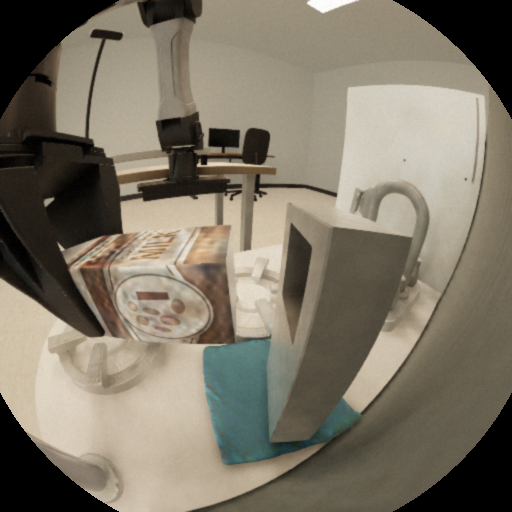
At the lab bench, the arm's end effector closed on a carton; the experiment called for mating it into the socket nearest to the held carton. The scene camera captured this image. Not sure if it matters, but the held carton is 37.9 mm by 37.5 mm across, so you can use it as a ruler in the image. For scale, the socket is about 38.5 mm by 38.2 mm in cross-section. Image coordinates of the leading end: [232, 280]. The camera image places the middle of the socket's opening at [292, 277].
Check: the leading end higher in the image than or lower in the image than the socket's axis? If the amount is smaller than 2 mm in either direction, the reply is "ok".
lower
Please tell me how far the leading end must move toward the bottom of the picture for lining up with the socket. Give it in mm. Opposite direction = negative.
-2.5
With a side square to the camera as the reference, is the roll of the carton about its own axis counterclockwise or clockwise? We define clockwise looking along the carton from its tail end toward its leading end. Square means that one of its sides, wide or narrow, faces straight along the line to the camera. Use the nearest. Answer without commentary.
clockwise
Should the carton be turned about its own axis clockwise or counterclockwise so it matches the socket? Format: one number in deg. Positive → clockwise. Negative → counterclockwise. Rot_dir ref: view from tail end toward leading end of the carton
-5.7
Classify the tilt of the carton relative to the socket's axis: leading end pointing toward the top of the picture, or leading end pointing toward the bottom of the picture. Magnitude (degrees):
6.5 degrees up
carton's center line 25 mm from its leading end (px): [175, 282]
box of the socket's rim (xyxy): [282, 222, 312, 346]
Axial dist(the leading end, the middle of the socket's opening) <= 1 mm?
no
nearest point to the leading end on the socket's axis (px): [232, 274]
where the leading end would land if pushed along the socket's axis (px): [290, 283]
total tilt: 6.7 degrees
